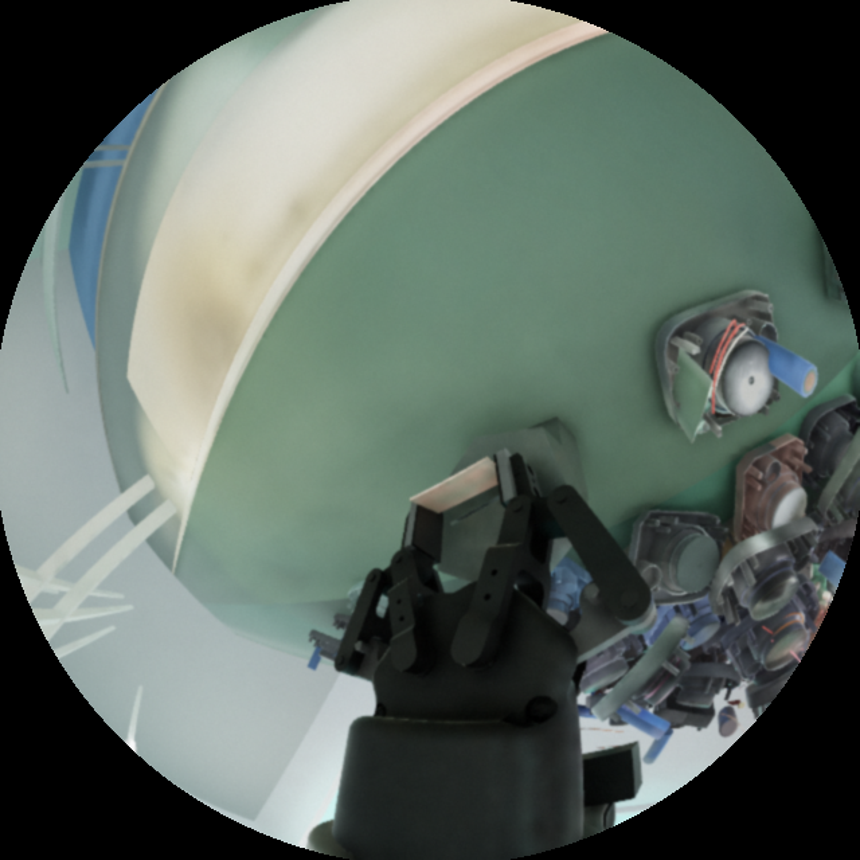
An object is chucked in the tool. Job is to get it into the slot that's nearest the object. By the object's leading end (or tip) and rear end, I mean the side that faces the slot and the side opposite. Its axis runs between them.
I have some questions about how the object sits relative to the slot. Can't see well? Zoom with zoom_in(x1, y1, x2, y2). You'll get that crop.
zoom_in(410, 380, 590, 560)
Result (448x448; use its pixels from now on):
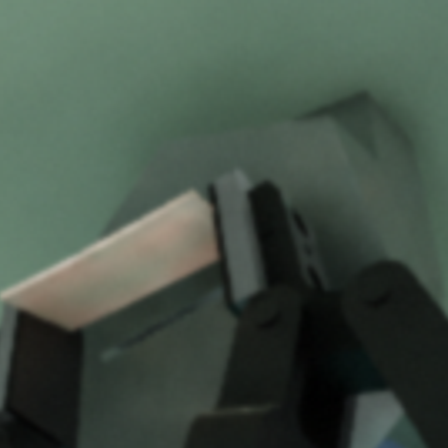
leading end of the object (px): (156, 289)
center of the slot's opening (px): (196, 305)
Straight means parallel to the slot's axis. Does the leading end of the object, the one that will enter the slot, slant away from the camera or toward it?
away
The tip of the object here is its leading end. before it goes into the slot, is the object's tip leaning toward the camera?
no
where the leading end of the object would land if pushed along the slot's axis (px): (184, 302)
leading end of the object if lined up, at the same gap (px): (169, 291)
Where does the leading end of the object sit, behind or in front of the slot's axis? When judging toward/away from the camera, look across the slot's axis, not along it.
behind
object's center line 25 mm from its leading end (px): (88, 253)
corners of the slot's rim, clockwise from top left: (114, 346), (287, 246), (290, 255), (115, 354)
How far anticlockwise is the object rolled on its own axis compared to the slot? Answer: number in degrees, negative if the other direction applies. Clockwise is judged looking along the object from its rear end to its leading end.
-1
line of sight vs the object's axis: 39°
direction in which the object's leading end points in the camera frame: [0.66, 0.45, 0.61]
